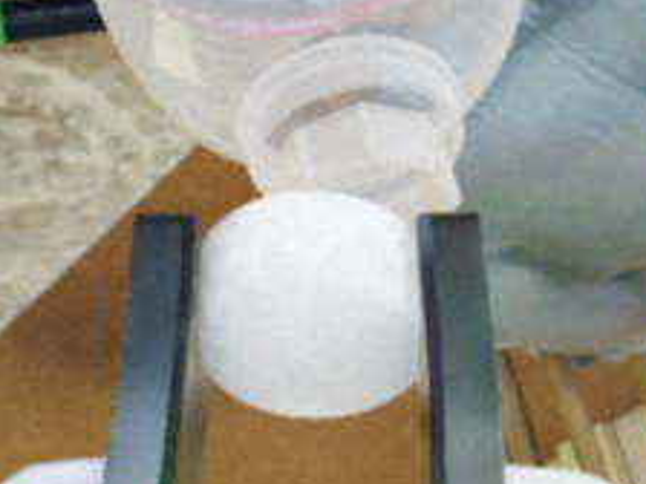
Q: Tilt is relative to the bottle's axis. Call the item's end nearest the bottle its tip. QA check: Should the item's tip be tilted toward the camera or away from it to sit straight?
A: The tip should be tilted 10° toward the camera.
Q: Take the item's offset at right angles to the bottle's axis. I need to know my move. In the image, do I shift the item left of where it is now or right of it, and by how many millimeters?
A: Right of it, 7.9 mm
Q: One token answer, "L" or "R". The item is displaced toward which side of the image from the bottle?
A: L
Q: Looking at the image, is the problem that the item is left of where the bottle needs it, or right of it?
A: It's left of it.
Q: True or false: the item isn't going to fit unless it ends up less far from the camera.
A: True
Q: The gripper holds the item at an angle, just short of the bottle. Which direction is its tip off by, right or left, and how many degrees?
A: Right, 8 degrees
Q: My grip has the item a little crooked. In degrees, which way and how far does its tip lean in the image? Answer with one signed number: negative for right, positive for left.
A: -8°
